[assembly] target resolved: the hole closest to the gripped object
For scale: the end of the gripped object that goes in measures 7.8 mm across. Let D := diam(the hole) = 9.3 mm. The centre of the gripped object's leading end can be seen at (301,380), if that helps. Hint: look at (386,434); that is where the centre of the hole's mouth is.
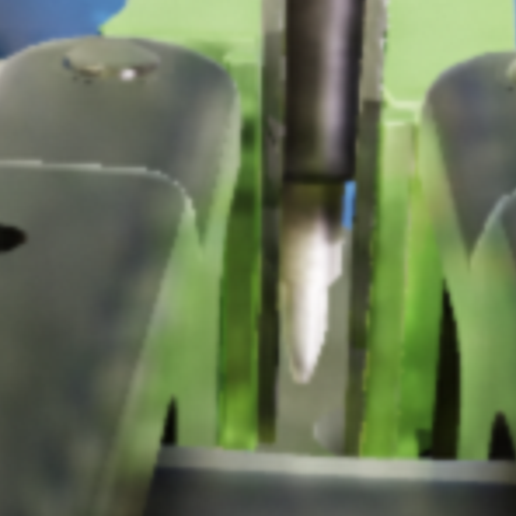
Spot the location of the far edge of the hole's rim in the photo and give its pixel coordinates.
(387,402)
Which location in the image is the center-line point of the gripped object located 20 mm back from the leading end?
(316,83)
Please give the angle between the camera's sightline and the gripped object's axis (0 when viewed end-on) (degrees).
72.0°
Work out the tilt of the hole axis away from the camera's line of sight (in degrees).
63.6°
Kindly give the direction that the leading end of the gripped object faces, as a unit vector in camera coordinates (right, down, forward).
[-0.04, 0.97, 0.22]
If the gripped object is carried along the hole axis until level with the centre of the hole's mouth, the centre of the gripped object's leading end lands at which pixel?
(300,395)
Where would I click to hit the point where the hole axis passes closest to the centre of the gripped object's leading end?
(387,419)
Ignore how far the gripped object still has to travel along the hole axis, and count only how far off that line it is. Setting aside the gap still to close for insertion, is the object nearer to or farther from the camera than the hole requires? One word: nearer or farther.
farther
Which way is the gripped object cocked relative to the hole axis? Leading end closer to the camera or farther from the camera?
closer
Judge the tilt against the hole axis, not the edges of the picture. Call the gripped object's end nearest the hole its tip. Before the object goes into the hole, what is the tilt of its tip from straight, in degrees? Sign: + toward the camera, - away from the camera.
+7.1°
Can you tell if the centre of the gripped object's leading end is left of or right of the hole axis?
left
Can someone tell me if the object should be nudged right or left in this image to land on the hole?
It should be nudged right.
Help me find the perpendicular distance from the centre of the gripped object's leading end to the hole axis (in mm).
7.6 mm
